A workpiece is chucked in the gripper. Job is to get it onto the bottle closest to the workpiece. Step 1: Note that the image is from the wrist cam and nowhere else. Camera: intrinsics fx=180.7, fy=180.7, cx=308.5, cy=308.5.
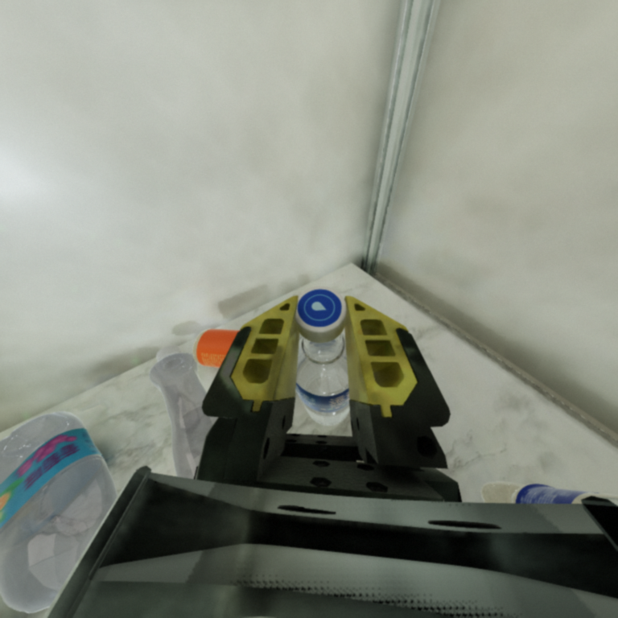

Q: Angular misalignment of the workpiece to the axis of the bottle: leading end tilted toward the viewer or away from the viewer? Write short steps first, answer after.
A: Leading end at (320, 319)
10 mm back along its center line: (319, 311)
If it were straight, that would be at (319, 309)
The difference has a component of 2.2 px toward the viewer
At about 1.32 px/mm, that's 2.2 / 1.32 = 1.7 mm
Its top leans asin(1.7 / 10) = 10° that way, so its leading end points away from the viewer
Answer: away

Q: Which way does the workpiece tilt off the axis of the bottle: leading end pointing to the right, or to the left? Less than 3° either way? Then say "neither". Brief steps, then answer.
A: Leading end at (320, 319)
10 mm back along its center line: (319, 311)
If it were straight, that would be at (319, 309)
The difference has a component of 0.0 px to the right
At about 1.72 px/mm, that's 0.0 / 1.72 = 0.0 mm
Its top leans asin(0.0 / 10) = 0° that way
Answer: neither

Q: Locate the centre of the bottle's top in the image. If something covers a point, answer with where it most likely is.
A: (322, 331)

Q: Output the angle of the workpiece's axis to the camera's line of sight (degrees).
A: 27°

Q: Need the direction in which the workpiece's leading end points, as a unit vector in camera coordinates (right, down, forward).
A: [0.09, 0.51, 0.86]

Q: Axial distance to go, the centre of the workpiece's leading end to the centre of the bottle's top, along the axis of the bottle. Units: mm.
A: 10.1 mm

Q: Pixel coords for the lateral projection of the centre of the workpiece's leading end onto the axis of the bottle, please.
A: (321, 323)

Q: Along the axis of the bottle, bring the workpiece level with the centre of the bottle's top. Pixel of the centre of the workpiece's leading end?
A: (321, 328)
